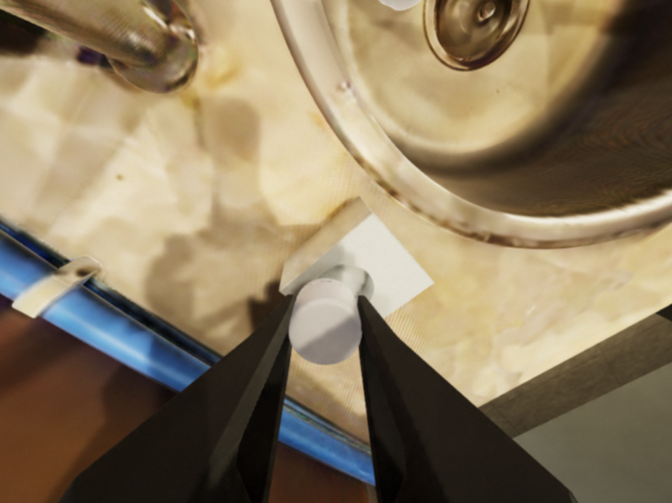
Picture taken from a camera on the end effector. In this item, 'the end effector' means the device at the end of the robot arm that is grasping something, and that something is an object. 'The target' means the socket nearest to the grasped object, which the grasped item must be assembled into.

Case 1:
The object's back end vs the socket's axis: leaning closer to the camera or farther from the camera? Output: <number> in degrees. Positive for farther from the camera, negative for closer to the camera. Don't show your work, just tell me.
-12

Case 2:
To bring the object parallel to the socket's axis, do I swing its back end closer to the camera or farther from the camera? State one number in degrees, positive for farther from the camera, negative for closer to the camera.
12

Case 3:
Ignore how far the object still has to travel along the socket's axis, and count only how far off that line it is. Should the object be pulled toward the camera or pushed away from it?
pushed

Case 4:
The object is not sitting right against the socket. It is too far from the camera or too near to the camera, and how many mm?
Too near to the camera, by 2 mm.
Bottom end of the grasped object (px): (325, 306)
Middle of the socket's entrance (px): (342, 291)
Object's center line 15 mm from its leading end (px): (325, 324)
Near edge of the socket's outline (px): (339, 264)
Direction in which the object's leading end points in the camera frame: [0.01, -0.17, 0.99]
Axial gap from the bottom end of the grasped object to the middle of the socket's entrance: 12 mm
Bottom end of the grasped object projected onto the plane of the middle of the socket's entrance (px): (324, 291)
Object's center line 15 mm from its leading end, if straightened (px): (327, 330)
